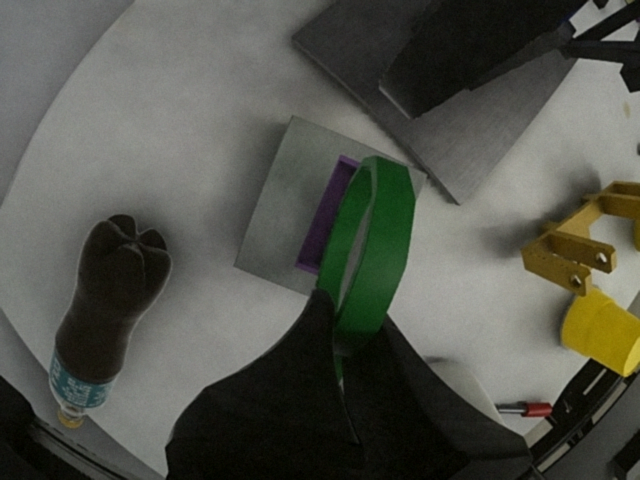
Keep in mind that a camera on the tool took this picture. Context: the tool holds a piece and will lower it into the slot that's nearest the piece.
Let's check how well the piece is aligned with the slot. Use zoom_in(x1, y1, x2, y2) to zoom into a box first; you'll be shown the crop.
zoom_in(210, 150, 450, 390)
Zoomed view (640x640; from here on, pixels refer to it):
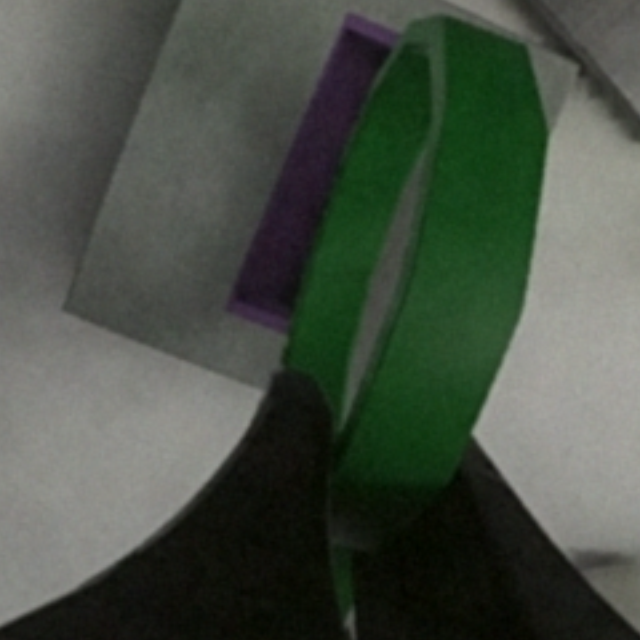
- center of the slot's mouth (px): (328, 181)
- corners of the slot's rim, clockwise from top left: (346, 26), (425, 61), (310, 329), (232, 298)
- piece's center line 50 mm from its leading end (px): (396, 310)
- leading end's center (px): (352, 223)
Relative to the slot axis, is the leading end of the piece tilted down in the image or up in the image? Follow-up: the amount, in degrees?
up, 3°
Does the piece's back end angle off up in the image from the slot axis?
no
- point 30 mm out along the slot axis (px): (340, 202)
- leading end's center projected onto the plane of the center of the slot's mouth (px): (345, 211)
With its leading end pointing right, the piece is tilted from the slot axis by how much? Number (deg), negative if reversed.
-1
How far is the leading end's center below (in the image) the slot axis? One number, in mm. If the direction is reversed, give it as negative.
6
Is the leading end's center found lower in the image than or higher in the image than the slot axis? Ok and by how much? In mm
lower, 6 mm
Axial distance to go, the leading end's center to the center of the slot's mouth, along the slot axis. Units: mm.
Can't tell exactly from nearly end-on: probably 11 to 28 mm. A look from the side would settle it.
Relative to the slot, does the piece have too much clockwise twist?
No.
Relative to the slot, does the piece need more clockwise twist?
Yes.
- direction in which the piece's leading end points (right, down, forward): [-0.04, -0.24, 0.97]
